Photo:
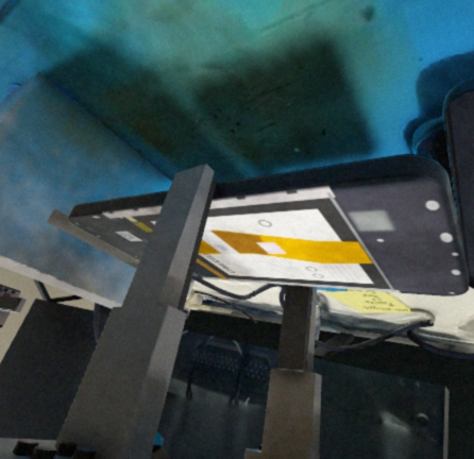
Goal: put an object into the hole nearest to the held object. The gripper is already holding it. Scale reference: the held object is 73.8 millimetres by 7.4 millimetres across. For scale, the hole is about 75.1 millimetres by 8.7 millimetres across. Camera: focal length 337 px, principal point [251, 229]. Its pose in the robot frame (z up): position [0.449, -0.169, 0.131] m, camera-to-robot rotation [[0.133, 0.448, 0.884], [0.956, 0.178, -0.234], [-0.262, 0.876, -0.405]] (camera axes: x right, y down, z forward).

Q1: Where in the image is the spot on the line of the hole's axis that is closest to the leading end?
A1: [131, 245]
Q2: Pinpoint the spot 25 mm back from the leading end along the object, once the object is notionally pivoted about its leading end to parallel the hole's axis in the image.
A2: [151, 244]
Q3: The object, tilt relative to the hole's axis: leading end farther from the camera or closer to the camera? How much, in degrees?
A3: 0°
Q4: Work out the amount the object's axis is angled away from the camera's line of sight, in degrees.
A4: 33
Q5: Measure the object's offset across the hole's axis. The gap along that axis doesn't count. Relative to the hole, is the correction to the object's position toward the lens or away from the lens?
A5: Away from the lens
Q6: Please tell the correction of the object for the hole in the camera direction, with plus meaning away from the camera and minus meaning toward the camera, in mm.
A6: +4.5 mm
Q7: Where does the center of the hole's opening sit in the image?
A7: [107, 245]
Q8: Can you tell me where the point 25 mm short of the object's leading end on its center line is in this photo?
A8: [152, 244]
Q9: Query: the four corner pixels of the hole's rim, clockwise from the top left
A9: [54, 208], [155, 264], [150, 275], [46, 222]
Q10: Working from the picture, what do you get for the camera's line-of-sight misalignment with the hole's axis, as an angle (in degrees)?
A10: 30
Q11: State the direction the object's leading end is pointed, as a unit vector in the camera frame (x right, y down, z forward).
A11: [-0.81, 0.03, 0.59]
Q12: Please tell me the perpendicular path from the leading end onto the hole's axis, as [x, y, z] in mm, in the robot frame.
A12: [3.8, 1.8, -1.8]
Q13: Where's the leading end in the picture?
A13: [124, 245]
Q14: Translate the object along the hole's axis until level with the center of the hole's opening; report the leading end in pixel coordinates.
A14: [100, 245]
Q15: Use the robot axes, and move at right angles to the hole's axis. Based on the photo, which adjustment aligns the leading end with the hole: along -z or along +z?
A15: -z
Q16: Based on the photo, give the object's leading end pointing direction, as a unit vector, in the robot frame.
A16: [0.43, -0.90, 0.00]
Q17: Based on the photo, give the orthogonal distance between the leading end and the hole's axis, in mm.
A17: 4.5
